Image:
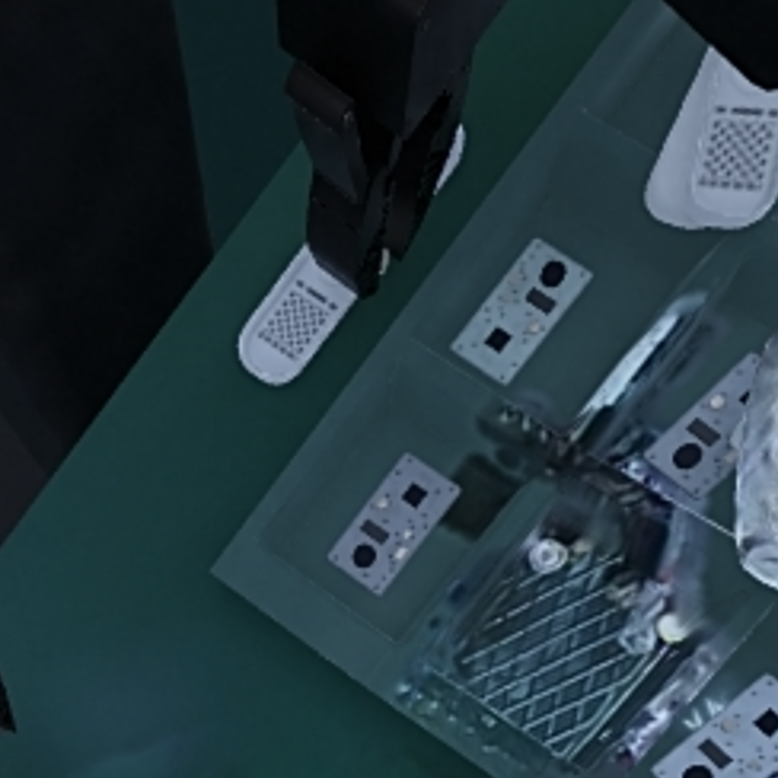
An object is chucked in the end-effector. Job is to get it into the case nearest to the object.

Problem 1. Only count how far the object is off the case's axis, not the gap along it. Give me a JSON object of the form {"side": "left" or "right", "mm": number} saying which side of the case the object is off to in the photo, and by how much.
{"side": "right", "mm": 11}
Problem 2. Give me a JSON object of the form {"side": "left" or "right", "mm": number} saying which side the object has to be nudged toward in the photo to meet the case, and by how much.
{"side": "left", "mm": 11}
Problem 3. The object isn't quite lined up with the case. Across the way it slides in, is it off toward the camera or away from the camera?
toward
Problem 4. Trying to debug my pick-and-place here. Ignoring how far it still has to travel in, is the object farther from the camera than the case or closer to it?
Closer
